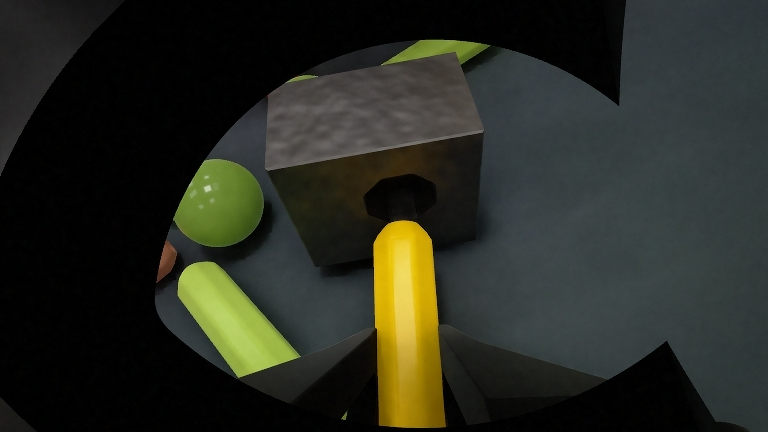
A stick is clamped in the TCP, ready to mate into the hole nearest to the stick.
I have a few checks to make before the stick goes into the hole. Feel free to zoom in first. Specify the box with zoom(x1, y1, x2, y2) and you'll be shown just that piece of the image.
zoom(180, 72, 540, 432)
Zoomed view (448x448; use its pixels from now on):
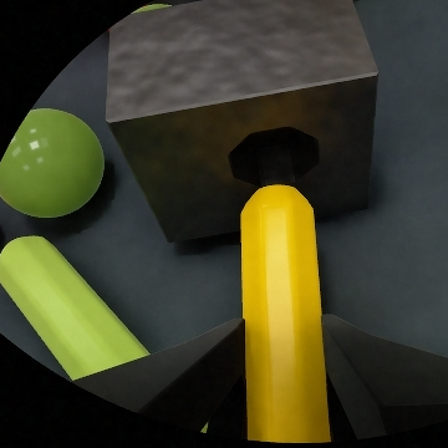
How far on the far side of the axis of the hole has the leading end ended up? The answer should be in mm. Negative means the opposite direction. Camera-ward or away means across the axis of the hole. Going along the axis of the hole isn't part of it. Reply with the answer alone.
8.5
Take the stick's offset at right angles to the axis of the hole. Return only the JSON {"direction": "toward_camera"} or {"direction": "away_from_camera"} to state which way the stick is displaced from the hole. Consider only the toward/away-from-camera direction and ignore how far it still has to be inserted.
{"direction": "away_from_camera"}
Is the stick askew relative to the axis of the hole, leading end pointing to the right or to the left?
right
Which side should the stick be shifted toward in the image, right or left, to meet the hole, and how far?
Right, 1.0 mm
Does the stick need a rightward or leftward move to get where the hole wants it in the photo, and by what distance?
Rightward, 1.0 mm
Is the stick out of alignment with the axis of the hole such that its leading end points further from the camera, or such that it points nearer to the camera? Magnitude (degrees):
nearer, 11 degrees
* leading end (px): [276, 193]
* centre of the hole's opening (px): [274, 158]
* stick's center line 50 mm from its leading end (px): [287, 406]
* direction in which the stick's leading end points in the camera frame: [-0.03, -0.91, 0.42]
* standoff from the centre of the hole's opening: 4.2 mm
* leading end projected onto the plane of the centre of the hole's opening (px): [274, 179]
